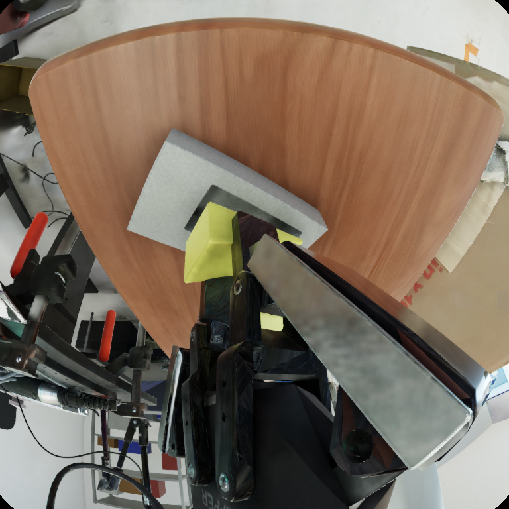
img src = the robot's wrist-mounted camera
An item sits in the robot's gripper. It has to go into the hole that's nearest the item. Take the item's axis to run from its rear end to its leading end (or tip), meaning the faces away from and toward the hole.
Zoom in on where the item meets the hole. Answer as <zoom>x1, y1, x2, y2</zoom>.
<zoom>170, 120, 370, 320</zoom>
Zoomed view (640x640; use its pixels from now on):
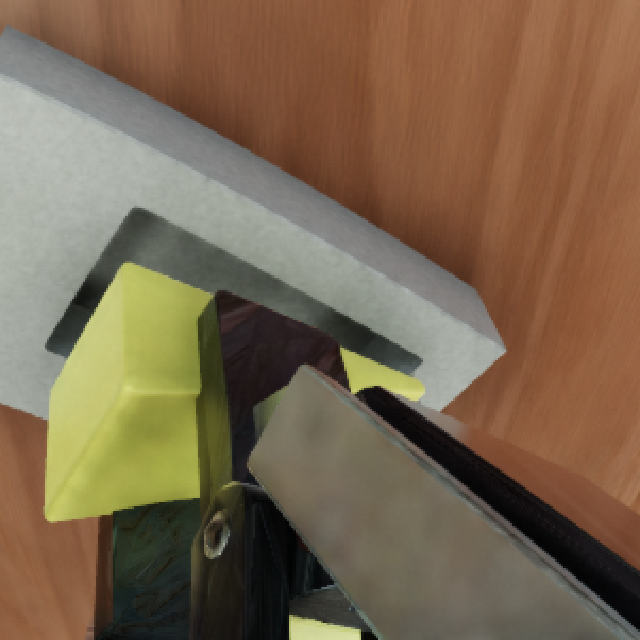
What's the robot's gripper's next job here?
Roll the item 3° clockwise, as seen from its rear end. Then guide it straight in.
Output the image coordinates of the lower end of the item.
(245, 381)
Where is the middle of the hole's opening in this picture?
(243, 350)
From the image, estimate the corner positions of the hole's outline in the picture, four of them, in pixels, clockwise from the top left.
(134, 204), (428, 356), (321, 458), (41, 348)
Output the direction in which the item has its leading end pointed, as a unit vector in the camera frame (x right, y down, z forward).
[-0.16, -0.75, 0.65]
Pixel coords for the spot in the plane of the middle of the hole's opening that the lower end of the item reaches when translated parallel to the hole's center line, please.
(240, 348)
